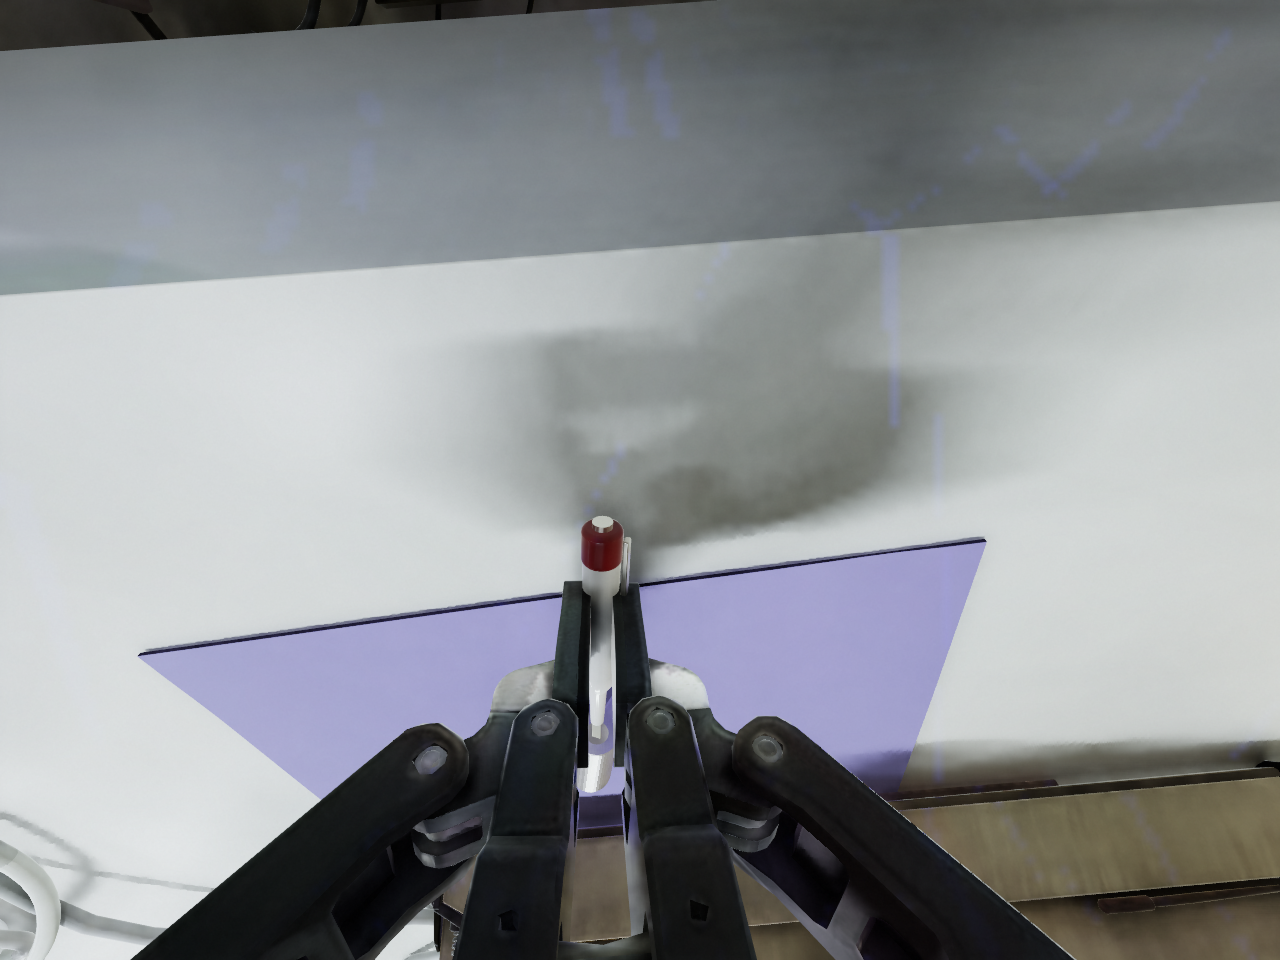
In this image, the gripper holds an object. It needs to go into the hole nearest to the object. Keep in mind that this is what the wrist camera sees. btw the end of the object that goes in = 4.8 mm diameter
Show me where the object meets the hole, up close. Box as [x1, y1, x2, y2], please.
[510, 650, 690, 830]
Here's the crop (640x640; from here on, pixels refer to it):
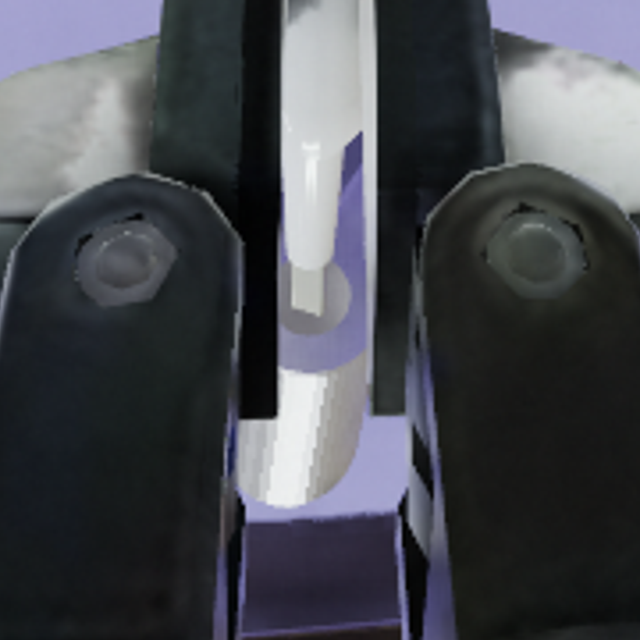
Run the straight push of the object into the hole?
Not yet. Tilt the object's rear end 5° right and 7° closer to the camera, pivoting on its leading end. Move the object 6 mm farther from the camera. Then slide it straight in.
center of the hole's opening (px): (309,294)
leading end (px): (308,306)
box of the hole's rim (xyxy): [268, 254, 350, 336]
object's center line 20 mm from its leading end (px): (312,152)
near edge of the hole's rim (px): (303,335)
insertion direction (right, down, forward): [-0.13, 0.80, 0.58]
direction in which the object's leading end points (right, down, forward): [-0.06, 0.88, 0.48]
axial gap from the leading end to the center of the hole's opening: 9 mm
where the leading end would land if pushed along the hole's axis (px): (300,358)
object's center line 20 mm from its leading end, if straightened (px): (328,180)
